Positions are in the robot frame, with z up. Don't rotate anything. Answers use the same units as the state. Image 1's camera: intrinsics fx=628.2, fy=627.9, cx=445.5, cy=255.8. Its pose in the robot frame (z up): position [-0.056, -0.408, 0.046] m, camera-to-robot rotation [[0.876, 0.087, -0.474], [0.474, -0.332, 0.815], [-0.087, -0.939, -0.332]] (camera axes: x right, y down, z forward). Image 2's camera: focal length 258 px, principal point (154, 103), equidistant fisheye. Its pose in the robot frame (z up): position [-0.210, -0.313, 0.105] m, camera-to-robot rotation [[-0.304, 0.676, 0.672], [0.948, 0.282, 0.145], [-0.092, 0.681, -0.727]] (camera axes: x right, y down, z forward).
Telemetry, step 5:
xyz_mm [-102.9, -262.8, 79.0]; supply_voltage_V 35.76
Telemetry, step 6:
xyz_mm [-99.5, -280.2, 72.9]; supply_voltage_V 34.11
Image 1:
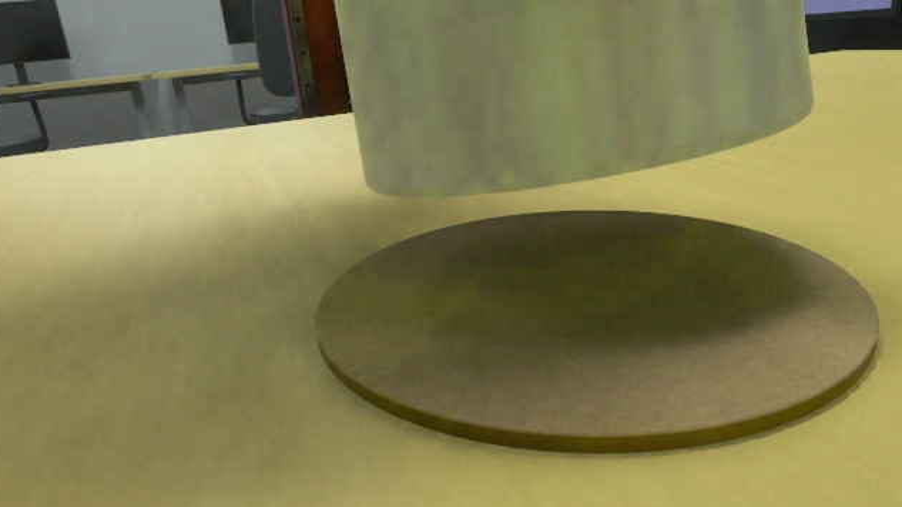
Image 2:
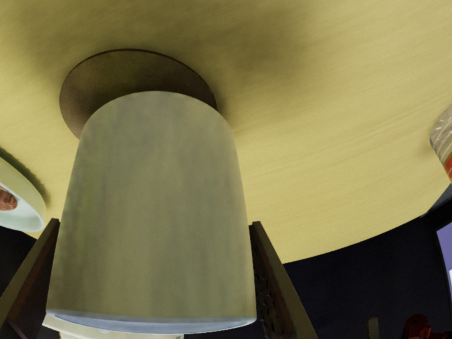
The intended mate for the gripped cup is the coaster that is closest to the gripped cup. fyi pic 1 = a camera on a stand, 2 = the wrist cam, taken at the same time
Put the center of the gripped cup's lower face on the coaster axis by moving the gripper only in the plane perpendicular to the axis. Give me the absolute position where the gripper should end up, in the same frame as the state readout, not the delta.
[-95.5, -294.7, 72.9]
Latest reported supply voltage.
34.11 V
